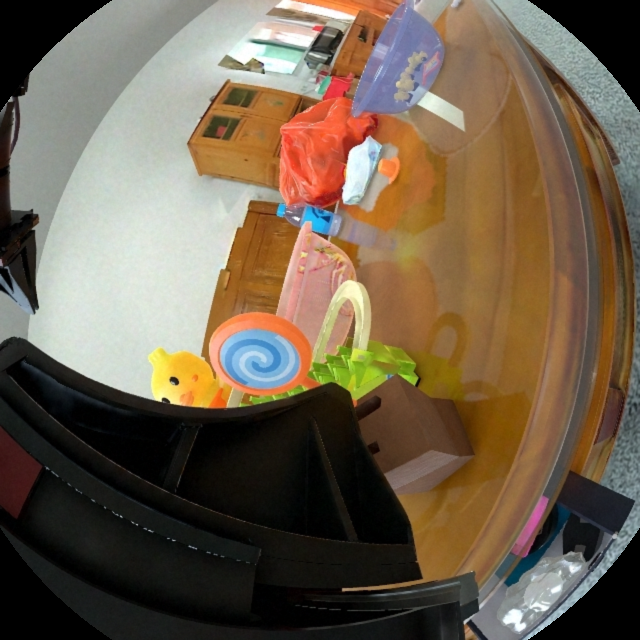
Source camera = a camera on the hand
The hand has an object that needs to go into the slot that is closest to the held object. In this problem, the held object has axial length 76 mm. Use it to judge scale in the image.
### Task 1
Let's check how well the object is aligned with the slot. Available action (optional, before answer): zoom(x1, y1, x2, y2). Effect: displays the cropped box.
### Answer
zoom(210, 210, 440, 440)
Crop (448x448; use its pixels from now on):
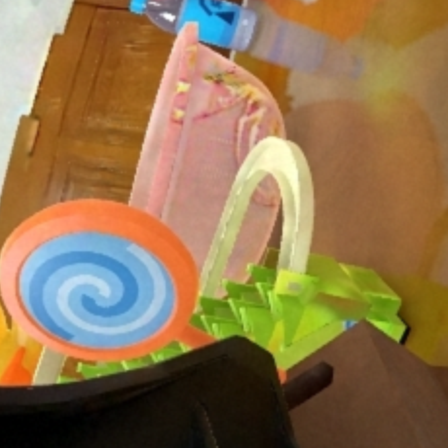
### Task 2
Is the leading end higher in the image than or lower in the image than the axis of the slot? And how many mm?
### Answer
higher, 1.8 mm
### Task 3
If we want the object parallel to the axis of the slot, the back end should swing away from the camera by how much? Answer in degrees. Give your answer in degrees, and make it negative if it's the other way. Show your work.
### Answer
If it were straight, the object would be seen about 40° from end-on
It's seen about 51° from end-on
Its back end leans 51 - 40 = 11° farther from the camera, so its leading end points closer to the camera
So: -11
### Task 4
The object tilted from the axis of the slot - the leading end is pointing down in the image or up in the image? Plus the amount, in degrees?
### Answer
0 deg
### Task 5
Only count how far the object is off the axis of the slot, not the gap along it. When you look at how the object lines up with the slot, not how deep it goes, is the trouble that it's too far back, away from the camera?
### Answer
Yes
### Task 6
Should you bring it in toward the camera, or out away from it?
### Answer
In toward the camera
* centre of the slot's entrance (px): [295, 392]
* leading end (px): [282, 379]
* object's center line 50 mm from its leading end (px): [114, 297]
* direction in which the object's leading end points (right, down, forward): [0.77, 0.49, 0.40]
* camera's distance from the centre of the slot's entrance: 13.3 cm
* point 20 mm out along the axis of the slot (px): [244, 370]
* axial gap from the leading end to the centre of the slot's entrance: 2.3 mm
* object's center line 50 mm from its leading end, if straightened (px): [130, 307]
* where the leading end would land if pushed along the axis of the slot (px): [287, 381]
